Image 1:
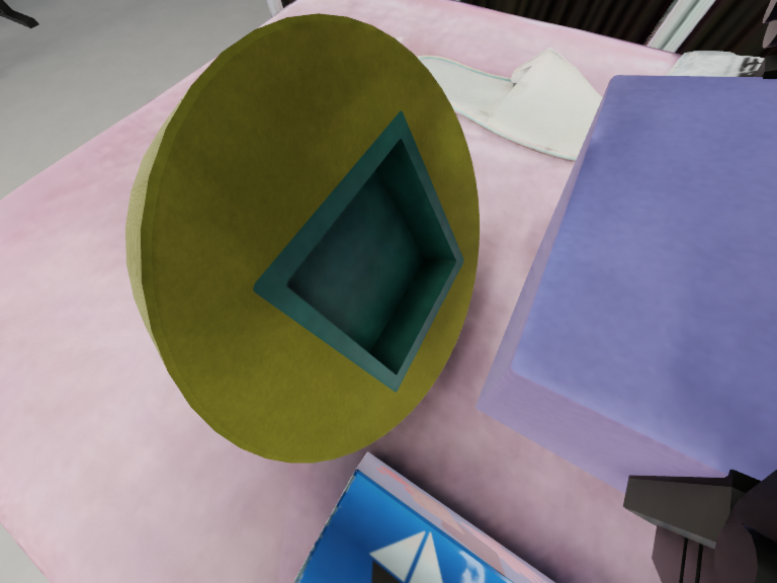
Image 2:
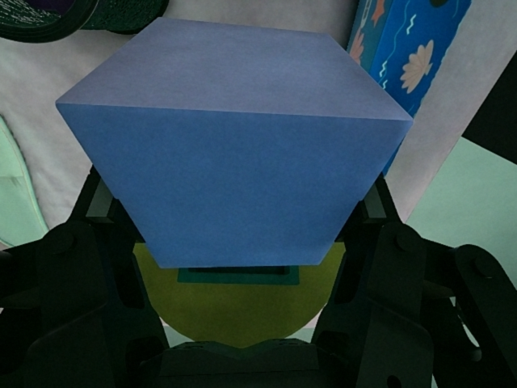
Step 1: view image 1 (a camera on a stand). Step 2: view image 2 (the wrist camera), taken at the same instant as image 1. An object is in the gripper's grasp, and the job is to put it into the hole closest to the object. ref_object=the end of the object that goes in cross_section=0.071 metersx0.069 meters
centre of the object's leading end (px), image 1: [523, 284]
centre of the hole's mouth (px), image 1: [398, 269]
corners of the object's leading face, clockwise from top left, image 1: [606, 73], [498, 367], [474, 408], [530, 259]
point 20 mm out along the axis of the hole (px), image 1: [439, 275]
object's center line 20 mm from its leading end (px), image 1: [606, 309]
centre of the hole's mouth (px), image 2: [241, 222]
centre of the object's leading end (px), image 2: [241, 203]
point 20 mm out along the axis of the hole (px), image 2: [241, 214]
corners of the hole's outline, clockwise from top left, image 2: [200, 177], [286, 181], [289, 274], [187, 272]
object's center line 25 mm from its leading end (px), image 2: [241, 168]
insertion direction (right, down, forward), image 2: [-0.05, 0.40, 0.92]
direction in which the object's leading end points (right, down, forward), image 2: [-0.04, 0.66, 0.75]
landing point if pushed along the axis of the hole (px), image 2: [242, 227]
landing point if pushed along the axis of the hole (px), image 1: [393, 265]

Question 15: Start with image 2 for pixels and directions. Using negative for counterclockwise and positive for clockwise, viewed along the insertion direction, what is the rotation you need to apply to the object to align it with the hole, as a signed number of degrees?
+3°

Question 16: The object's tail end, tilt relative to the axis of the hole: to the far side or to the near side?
far side

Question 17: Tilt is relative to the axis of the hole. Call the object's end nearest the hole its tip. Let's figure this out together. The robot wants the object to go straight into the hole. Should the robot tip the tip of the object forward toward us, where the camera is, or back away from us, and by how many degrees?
Back away from us, 18 degrees.

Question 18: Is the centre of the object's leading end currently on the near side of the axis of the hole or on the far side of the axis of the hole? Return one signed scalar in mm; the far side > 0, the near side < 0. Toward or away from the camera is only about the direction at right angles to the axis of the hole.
-4

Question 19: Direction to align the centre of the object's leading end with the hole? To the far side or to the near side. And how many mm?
4 mm to the far side

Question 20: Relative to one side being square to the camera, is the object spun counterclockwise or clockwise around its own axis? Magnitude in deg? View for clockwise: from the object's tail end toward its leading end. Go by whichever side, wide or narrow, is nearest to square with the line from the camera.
2° clockwise
